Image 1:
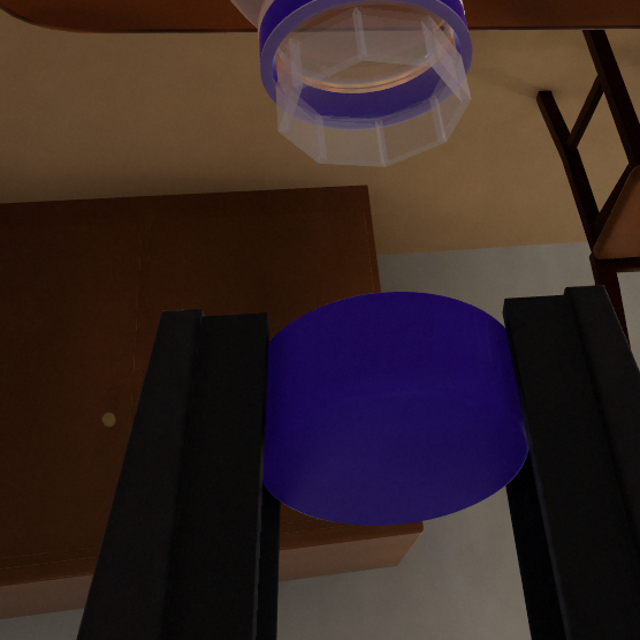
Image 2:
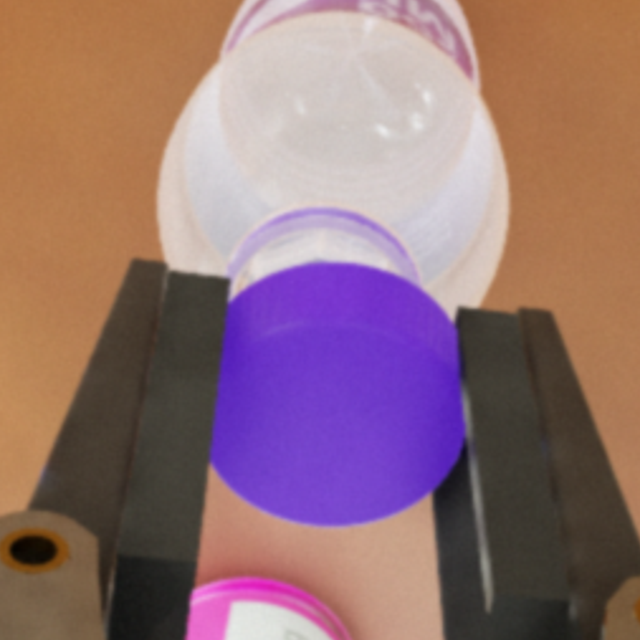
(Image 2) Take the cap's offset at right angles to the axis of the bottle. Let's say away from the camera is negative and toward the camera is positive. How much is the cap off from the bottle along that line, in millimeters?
+8.6 mm
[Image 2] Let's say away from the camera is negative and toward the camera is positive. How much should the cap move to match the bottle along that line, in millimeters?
-8.6 mm
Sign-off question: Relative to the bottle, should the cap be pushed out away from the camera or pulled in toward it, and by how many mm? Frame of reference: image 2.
Out away from the camera, 8.6 mm
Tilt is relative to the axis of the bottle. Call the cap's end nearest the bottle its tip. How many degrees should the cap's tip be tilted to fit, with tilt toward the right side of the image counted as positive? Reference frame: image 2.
3°
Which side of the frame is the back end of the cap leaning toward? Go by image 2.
Right
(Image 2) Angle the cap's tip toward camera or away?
away
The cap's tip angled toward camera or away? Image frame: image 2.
toward
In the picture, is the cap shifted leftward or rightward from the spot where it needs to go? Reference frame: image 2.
It's shifted rightward.
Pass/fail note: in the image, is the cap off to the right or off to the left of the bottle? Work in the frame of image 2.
Off to the right
